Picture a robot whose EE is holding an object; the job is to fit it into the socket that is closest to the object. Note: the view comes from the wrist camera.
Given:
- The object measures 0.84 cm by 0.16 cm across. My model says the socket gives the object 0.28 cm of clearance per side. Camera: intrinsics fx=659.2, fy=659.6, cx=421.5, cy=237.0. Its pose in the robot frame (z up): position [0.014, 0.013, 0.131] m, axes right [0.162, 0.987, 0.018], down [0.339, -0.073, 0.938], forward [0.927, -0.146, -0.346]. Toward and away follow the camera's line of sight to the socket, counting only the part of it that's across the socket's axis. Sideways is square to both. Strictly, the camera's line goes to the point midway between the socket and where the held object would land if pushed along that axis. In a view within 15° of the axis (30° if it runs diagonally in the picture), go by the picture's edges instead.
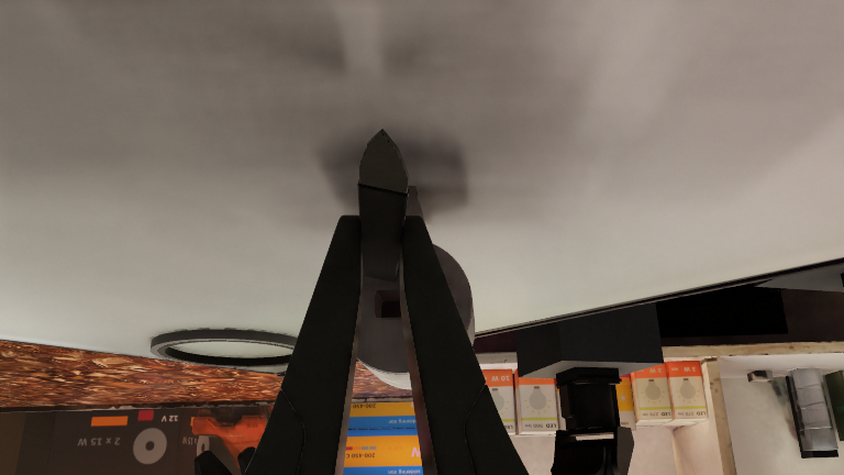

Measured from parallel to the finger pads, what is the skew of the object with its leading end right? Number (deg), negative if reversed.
0
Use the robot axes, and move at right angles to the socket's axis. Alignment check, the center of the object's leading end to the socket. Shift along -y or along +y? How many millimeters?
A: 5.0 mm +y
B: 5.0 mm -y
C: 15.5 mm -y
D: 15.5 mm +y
A
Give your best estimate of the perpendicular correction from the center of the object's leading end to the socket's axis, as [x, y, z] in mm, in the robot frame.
[0.3, 5.0, 5.8]
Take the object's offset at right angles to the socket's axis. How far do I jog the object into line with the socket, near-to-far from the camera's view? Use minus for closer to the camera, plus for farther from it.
-7.5 mm
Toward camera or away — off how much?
7.5 mm away from the camera.
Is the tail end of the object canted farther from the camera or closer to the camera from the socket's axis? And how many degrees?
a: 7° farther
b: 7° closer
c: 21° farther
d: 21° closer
b
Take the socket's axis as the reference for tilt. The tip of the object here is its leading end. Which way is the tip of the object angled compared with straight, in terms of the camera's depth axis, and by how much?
Away from the camera, 7°
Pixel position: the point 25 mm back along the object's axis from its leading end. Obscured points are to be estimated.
[381, 247]
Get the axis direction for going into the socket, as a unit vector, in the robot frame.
[1.00, -0.07, 0.00]
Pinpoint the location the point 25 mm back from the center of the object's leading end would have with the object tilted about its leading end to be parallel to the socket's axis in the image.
[361, 242]
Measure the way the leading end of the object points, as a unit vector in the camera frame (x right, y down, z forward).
[-0.07, 0.30, 0.95]
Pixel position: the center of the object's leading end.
[379, 276]
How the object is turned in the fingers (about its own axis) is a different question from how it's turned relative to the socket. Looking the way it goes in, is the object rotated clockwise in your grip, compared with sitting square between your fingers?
Yes
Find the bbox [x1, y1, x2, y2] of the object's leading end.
[362, 269, 396, 283]
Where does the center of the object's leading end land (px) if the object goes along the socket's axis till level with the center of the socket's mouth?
[382, 281]
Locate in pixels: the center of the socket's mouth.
[402, 303]
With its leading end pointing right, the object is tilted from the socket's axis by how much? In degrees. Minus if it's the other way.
-7
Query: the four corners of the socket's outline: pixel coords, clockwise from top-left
[374, 290], [429, 288], [429, 316], [374, 317]
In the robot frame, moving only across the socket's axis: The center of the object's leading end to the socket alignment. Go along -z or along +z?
+z
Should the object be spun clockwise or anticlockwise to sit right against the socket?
anticlockwise
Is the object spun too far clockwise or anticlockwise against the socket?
clockwise
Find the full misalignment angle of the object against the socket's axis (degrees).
10
